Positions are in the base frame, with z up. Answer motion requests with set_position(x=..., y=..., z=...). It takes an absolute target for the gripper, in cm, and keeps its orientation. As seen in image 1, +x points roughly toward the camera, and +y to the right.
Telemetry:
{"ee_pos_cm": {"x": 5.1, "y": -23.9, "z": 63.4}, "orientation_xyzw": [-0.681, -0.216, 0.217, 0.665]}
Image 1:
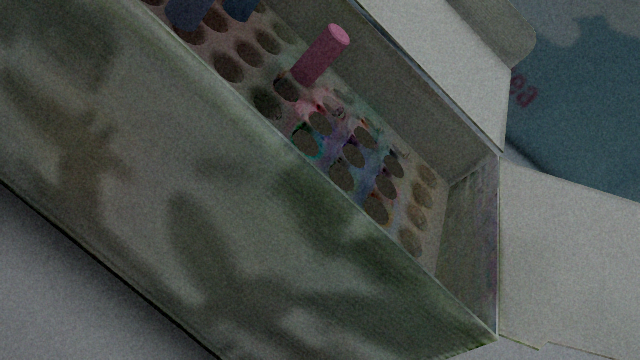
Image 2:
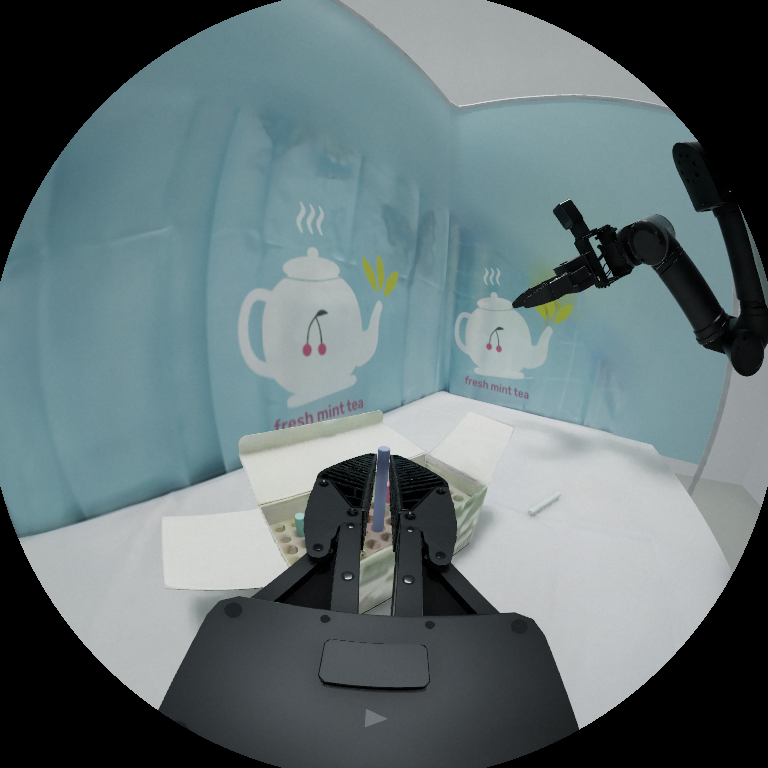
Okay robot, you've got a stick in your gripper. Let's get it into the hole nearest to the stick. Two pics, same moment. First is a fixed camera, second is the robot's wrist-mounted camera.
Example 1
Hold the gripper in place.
set_position(x=5.1, y=-23.9, z=63.4)
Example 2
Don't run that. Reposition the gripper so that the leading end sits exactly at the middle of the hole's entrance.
set_position(x=5.1, y=-23.6, z=63.2)
